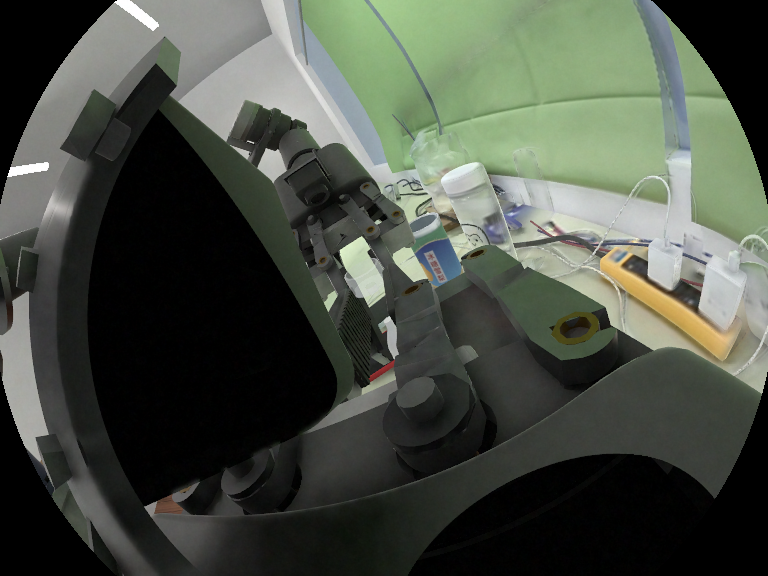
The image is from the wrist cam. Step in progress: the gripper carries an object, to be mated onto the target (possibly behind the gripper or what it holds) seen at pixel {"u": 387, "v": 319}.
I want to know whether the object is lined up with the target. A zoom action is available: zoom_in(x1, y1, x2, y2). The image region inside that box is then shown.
zoom_in(320, 230, 420, 330)
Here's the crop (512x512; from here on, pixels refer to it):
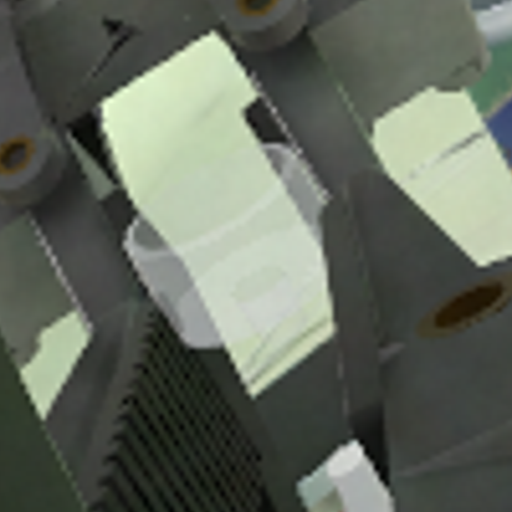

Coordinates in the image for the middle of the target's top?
(345, 459)

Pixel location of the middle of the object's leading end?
(285, 329)

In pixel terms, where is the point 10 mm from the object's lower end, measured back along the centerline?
(240, 252)

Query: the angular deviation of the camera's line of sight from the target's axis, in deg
58°

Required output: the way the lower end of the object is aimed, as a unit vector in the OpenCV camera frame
[0.43, 0.78, 0.46]

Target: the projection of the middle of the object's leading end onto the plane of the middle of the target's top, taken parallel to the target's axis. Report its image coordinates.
(347, 421)

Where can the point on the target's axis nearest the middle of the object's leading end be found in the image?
(280, 366)

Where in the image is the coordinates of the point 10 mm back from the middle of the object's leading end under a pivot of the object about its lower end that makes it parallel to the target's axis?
(234, 255)

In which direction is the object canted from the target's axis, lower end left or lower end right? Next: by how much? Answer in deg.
left, 3°

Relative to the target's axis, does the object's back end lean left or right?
right

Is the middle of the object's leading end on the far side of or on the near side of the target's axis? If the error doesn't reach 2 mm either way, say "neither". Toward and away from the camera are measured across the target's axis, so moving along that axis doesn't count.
far side

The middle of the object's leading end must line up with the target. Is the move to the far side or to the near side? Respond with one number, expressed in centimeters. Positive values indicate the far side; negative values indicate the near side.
-0.6

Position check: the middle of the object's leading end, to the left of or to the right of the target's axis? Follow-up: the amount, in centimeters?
right, 0.3 cm

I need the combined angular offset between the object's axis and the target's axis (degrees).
4°
